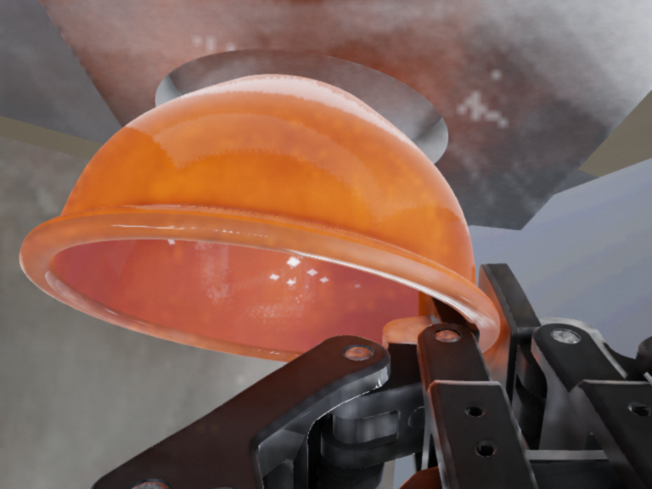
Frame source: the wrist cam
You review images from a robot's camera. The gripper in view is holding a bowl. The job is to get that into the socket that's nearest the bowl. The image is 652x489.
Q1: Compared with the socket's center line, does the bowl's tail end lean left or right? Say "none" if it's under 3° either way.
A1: none
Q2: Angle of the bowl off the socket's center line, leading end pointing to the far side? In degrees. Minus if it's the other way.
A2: +4.0
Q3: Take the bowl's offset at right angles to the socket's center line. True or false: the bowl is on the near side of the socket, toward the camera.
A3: True
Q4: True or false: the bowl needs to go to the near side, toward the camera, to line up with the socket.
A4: False
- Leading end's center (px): [294, 126]
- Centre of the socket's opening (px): [301, 132]
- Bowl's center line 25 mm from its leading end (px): [280, 212]
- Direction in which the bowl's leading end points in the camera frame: [0.13, -0.93, 0.35]
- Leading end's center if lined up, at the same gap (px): [300, 138]
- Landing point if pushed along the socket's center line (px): [295, 120]
